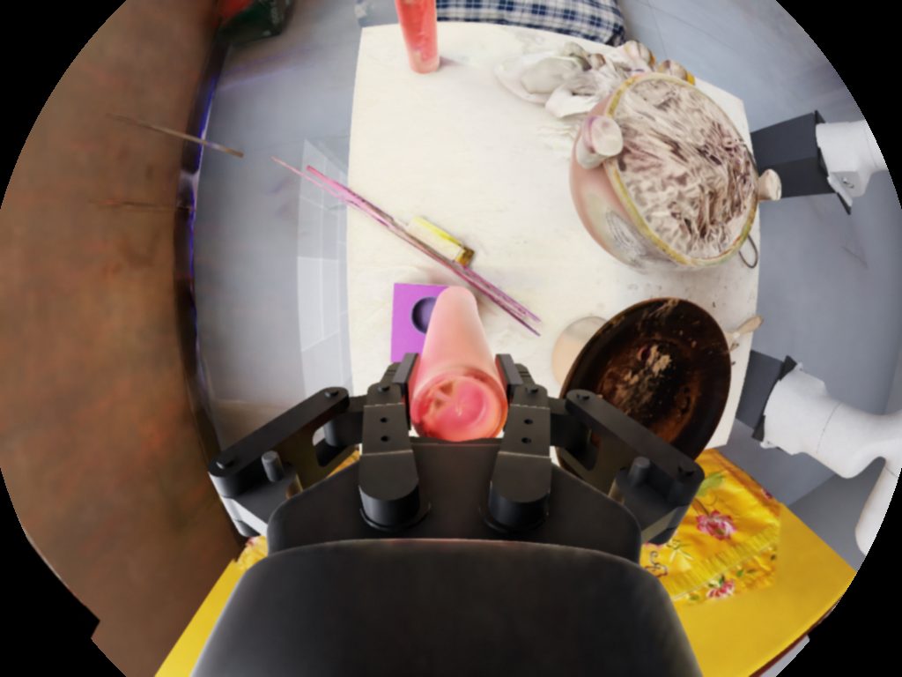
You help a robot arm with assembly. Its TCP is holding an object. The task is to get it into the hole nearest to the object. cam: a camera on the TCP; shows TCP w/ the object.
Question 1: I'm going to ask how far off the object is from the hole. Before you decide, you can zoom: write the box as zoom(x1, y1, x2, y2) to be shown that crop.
zoom(390, 220, 540, 370)
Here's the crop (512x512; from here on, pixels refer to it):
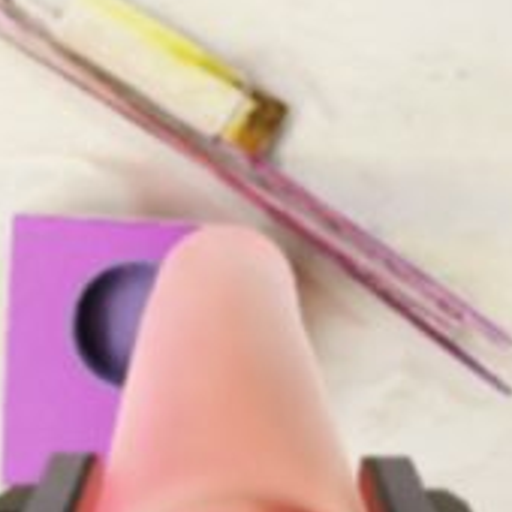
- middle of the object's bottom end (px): x=226, y=291
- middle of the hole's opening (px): x=137, y=327
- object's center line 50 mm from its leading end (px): x=228, y=336
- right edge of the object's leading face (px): x=295, y=291
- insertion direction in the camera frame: [0.00, -0.22, 0.98]
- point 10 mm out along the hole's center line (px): x=135, y=332
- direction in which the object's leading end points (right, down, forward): [0.00, -0.30, 0.95]

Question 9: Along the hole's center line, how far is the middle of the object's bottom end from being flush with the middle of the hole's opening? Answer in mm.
Hard to tell when looking along the axis: about 12 to 46 mm. A side view would settle it.
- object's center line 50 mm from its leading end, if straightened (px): x=230, y=317
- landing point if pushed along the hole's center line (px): x=224, y=281

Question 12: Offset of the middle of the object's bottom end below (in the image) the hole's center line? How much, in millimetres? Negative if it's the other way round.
-13.4

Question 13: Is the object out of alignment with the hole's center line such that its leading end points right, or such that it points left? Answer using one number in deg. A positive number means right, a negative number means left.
0

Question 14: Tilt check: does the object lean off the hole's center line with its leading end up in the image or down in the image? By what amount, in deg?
up, 5°

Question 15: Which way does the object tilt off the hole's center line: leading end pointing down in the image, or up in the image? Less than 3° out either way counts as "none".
up

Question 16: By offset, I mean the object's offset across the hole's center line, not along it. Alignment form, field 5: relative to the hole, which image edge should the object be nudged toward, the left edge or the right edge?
Left edge

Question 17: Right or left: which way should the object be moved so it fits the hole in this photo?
left
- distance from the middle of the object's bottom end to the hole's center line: 28.7 mm
